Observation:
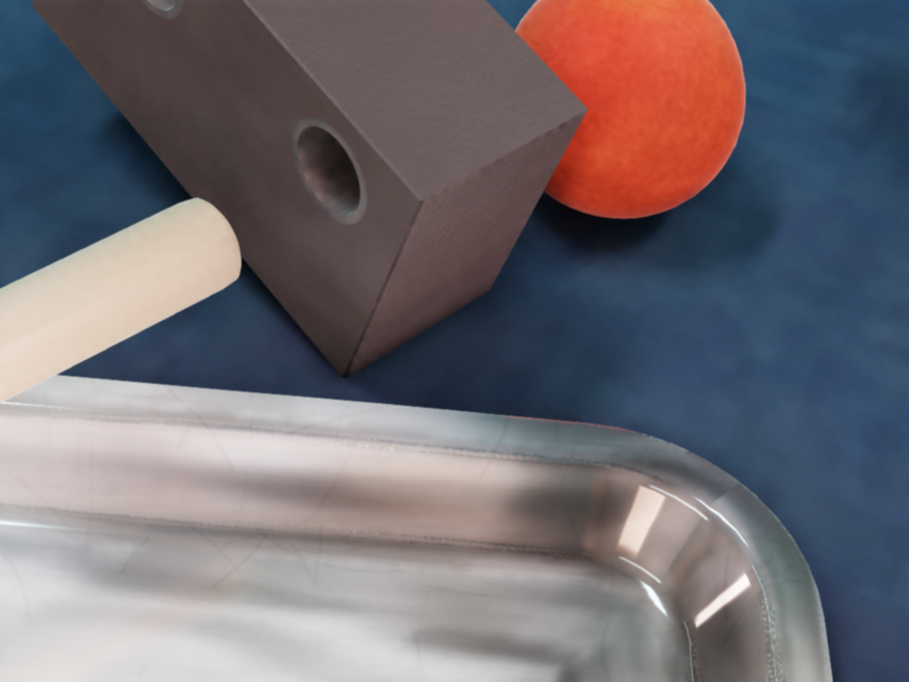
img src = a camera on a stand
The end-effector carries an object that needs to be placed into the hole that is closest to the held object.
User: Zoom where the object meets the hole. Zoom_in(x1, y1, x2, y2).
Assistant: zoom_in(0, 40, 470, 510)
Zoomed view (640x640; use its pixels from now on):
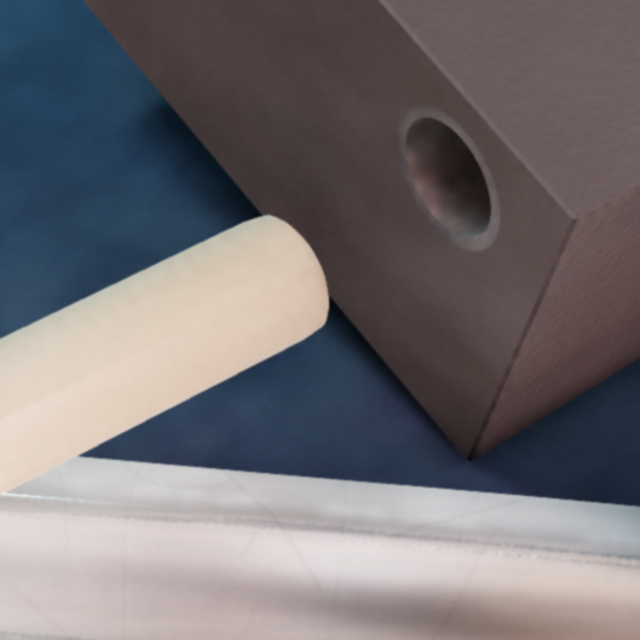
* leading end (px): (305, 265)
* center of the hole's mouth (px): (447, 178)
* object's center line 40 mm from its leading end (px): (22, 405)
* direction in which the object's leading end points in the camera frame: [0.79, -0.45, 0.43]
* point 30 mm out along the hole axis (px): (264, 273)
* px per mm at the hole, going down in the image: 7.6
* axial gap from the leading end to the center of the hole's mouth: 23.8 mm
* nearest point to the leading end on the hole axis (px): (304, 253)
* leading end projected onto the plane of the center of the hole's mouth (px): (448, 190)
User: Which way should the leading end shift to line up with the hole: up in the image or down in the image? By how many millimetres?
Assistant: up, 1.4 mm
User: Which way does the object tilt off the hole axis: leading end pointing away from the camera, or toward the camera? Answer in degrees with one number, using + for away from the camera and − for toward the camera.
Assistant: -6
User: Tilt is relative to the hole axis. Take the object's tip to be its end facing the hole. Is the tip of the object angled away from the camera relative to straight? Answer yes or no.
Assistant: no
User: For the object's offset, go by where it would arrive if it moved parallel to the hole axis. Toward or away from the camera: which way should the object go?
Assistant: Toward the camera
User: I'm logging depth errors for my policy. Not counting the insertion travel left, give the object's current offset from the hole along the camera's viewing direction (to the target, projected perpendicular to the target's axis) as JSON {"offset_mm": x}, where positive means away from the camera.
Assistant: {"offset_mm": 1.3}
